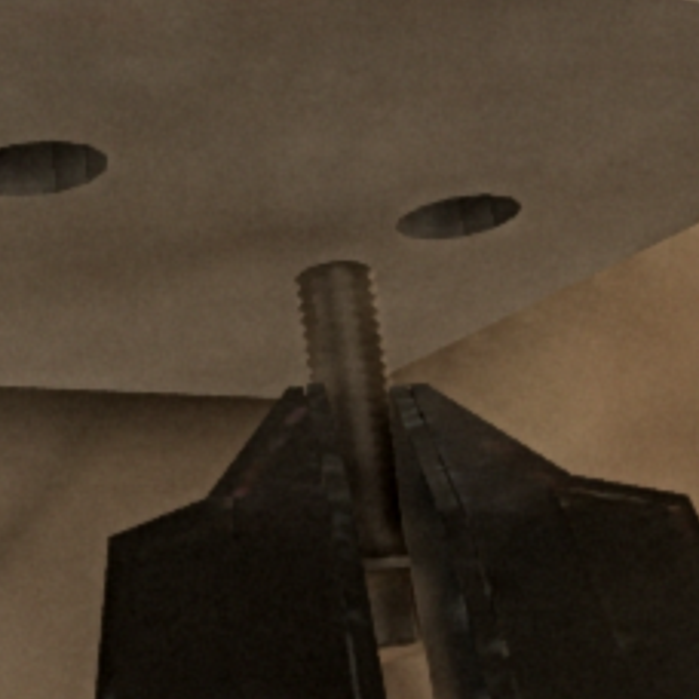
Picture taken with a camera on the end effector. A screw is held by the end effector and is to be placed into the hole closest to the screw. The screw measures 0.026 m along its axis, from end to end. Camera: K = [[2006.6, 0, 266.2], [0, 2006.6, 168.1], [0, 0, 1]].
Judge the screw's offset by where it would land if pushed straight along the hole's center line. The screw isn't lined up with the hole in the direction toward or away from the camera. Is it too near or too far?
Too near

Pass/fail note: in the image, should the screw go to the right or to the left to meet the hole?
To the right
